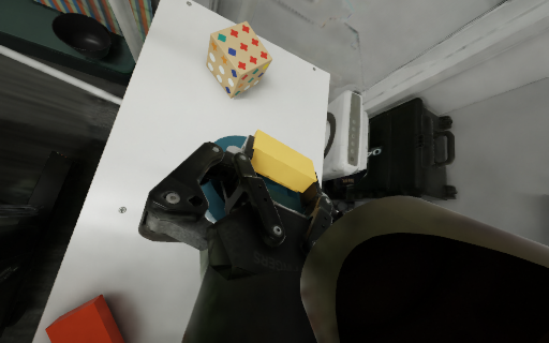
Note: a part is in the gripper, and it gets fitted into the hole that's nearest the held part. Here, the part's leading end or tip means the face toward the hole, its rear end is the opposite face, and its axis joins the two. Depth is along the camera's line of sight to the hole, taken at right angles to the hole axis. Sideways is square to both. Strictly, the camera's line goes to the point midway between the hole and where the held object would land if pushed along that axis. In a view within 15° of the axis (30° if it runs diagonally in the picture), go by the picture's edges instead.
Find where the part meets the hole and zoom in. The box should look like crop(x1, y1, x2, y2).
crop(200, 100, 330, 230)
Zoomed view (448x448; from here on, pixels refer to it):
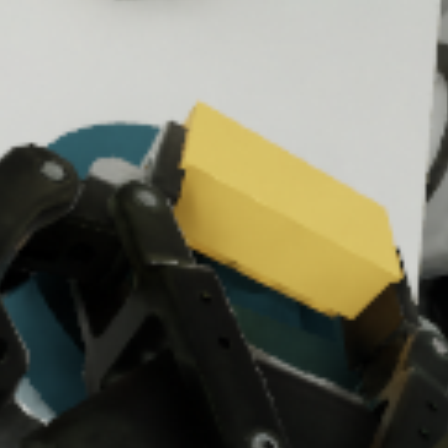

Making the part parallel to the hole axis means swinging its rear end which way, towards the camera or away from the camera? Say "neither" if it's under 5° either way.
neither

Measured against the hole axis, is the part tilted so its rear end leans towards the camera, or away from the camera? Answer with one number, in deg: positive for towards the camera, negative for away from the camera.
0

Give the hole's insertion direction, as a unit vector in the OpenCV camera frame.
[-0.53, 0.66, 0.53]

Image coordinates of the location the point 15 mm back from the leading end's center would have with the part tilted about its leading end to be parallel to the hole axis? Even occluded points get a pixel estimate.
(279, 209)

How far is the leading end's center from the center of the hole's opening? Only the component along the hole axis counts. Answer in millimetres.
7 mm

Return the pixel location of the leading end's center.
(250, 246)

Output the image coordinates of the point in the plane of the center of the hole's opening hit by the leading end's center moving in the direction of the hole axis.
(238, 261)

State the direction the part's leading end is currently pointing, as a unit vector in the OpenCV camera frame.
[-0.53, 0.65, 0.54]

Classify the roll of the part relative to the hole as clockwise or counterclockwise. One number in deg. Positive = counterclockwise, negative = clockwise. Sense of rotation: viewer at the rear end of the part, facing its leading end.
-6

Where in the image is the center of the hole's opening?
(236, 264)

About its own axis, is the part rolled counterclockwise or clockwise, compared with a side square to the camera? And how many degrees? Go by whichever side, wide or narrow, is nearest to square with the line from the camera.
21° counterclockwise

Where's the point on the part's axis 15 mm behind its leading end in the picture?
(279, 210)
